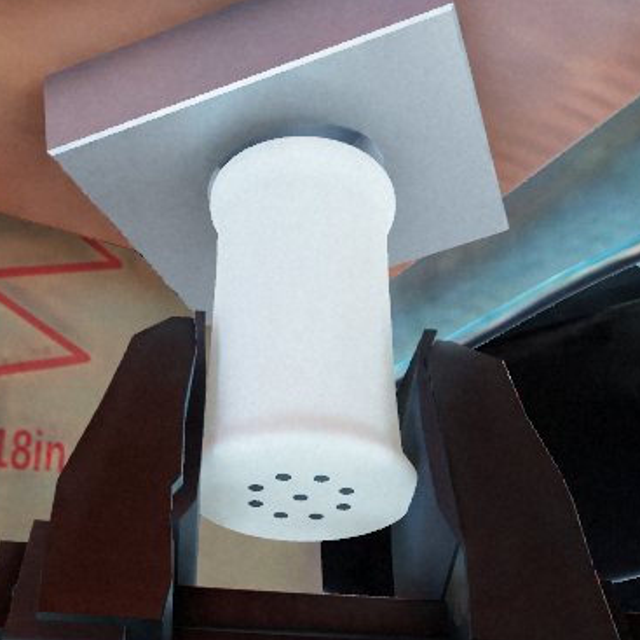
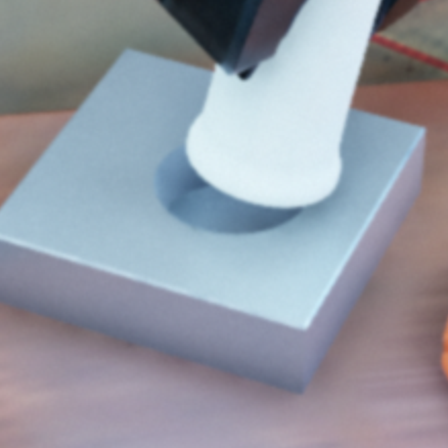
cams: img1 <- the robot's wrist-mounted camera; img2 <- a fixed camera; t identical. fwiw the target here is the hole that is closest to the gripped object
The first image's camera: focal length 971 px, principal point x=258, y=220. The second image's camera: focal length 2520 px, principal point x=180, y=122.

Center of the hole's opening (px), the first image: x=296, y=183
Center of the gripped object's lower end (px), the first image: x=302, y=198
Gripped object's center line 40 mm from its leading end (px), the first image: x=300, y=429
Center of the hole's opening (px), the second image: x=233, y=183
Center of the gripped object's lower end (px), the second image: x=261, y=163
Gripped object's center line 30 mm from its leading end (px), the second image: x=298, y=26
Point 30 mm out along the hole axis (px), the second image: x=236, y=52
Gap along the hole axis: 8 mm
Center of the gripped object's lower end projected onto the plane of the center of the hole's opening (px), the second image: x=260, y=195
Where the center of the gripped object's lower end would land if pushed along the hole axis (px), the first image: x=293, y=160
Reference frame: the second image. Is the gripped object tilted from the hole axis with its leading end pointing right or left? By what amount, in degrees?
Left, 11°
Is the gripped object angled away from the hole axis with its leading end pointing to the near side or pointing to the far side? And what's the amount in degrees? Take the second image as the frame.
Near side, 5°
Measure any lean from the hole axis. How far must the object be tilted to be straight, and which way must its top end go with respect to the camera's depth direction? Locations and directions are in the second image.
5 degrees, top end toward the camera
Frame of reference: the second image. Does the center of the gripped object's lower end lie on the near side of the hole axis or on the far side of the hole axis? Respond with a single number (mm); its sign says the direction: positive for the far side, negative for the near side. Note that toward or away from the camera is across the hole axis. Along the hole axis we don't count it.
-4
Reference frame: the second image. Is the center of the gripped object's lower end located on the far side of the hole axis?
No
